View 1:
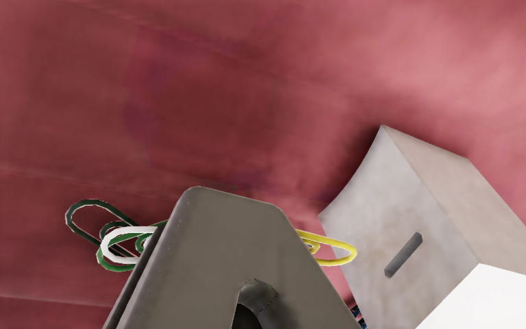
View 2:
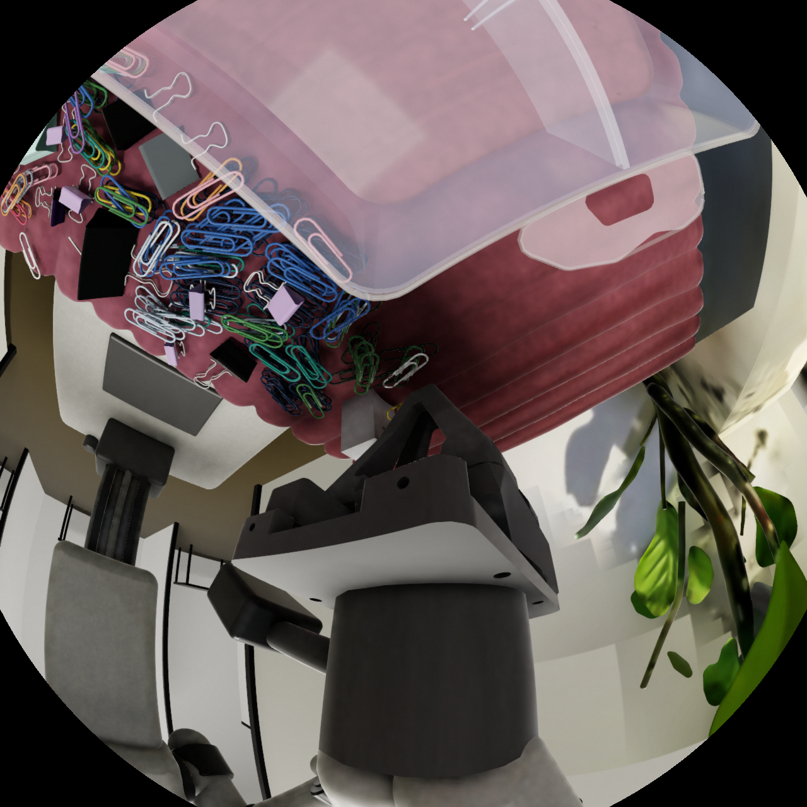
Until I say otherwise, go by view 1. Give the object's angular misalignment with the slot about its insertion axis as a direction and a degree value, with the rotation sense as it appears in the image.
clockwise 23 deg
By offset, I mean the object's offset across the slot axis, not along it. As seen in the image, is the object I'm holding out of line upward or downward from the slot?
downward
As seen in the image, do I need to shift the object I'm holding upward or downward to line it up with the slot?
upward
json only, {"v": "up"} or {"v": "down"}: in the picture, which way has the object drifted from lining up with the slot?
{"v": "down"}
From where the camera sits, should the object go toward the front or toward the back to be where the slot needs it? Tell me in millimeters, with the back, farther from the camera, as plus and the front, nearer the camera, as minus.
-6.6 mm
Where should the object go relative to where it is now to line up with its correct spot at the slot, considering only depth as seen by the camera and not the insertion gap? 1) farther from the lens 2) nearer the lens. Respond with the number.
2
